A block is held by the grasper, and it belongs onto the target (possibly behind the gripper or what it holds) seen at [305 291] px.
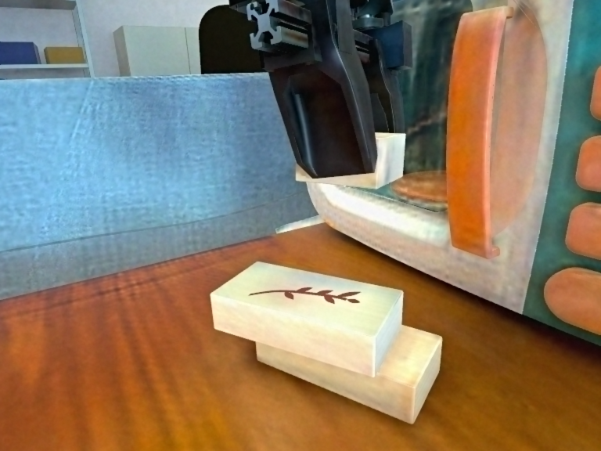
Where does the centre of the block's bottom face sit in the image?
[350, 178]
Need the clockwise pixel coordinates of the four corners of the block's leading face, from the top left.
[294, 181], [330, 170], [403, 176], [376, 189]
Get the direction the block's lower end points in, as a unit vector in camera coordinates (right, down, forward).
[0.00, 0.96, 0.28]
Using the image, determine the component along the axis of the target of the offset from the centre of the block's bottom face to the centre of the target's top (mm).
35 mm
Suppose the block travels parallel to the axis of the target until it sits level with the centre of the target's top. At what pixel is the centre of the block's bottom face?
[350, 267]
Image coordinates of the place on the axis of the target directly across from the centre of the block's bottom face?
[302, 193]
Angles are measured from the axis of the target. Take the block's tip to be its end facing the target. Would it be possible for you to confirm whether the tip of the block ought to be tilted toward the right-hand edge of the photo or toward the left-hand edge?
It ought to be tilted toward the right-hand edge.
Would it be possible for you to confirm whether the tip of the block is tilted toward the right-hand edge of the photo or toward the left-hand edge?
It is tilted toward the left-hand edge.
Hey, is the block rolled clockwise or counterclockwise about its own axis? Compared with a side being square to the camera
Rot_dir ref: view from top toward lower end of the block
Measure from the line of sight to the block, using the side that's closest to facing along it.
Clockwise
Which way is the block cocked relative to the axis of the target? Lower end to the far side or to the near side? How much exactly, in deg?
Near side, 4°
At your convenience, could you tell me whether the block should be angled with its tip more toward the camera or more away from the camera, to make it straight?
Away
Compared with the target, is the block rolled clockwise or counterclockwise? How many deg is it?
Clockwise, 2°
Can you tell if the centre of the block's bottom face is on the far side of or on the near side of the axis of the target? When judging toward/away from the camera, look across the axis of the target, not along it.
Far side
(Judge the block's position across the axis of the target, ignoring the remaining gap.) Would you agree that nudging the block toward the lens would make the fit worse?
No
